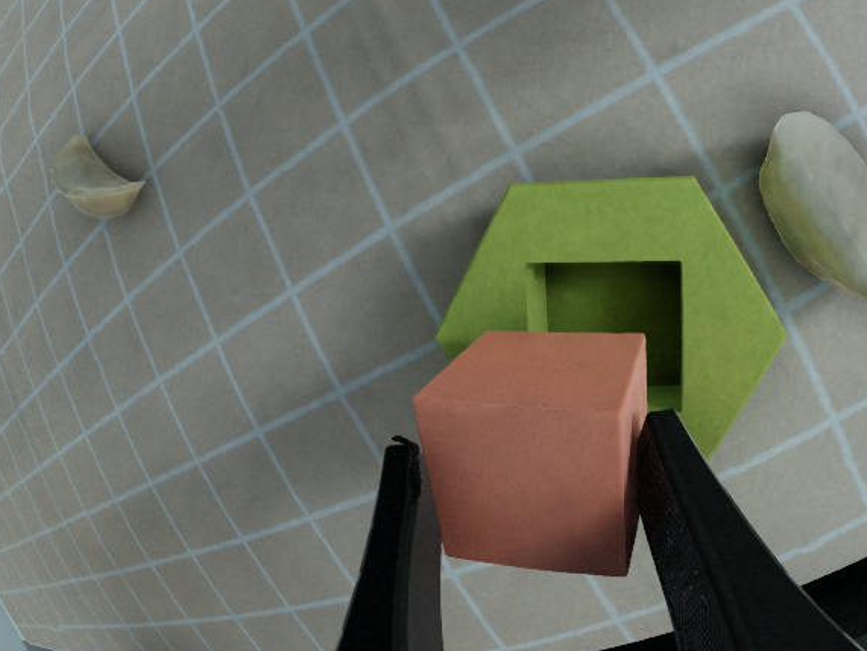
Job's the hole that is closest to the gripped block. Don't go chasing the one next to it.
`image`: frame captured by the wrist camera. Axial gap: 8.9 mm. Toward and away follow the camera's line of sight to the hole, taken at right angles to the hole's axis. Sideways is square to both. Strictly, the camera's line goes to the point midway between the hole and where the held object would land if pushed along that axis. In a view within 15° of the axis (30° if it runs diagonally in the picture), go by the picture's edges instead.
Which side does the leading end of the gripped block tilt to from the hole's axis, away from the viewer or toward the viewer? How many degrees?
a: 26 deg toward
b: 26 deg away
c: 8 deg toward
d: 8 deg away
c
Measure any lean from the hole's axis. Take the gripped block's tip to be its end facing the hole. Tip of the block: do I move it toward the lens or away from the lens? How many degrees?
Away from the lens, 8°
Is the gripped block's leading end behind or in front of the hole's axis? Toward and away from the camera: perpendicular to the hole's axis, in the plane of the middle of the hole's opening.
behind
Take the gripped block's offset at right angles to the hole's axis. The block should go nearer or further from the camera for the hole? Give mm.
Nearer, 14.7 mm.
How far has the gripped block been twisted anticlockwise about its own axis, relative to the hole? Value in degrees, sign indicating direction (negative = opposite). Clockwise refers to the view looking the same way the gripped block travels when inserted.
+1
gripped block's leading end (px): [568, 405]
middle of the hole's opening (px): [604, 339]
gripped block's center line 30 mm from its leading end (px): [528, 481]
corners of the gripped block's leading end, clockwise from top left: [485, 329], [645, 331], [649, 474], [503, 465]
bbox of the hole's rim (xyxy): [525, 259, 682, 413]
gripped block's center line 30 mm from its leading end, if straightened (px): [538, 463]
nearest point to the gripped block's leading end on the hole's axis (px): [599, 349]
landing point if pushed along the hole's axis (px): [575, 392]
